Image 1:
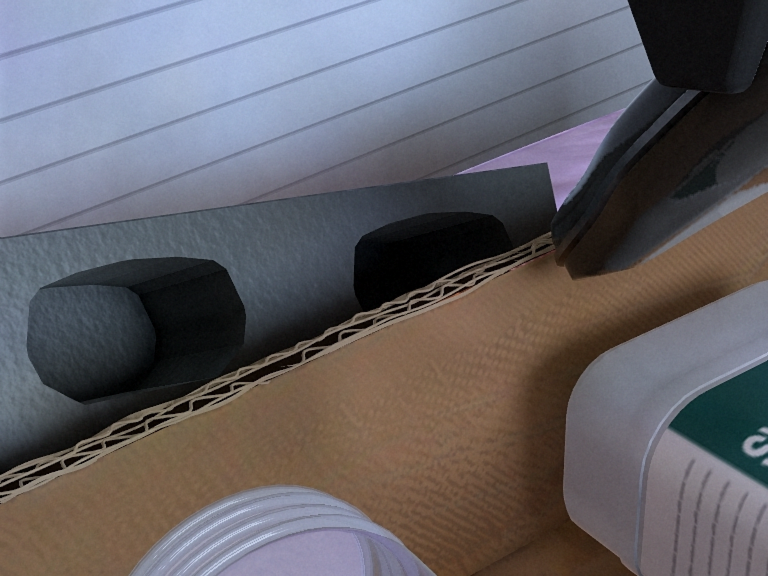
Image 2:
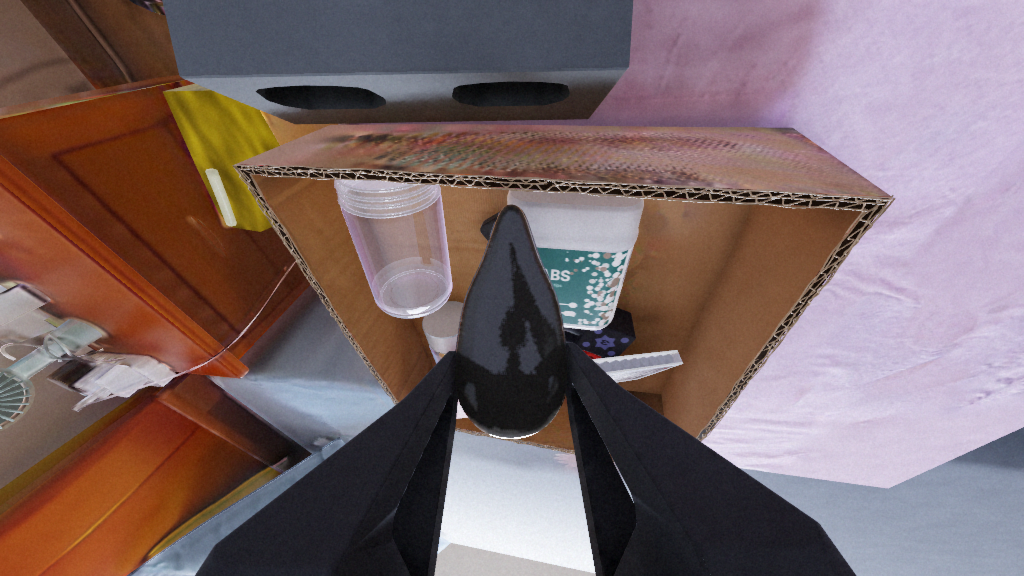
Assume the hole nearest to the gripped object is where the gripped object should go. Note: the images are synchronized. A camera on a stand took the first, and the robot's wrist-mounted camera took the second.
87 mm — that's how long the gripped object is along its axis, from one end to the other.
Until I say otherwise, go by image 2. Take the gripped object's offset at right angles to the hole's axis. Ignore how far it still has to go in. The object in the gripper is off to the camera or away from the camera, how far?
Away from the camera, 4 mm.
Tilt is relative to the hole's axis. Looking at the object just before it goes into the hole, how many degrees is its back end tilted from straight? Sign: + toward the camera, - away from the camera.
+19°
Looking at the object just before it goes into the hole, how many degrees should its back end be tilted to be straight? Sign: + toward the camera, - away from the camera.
-19°
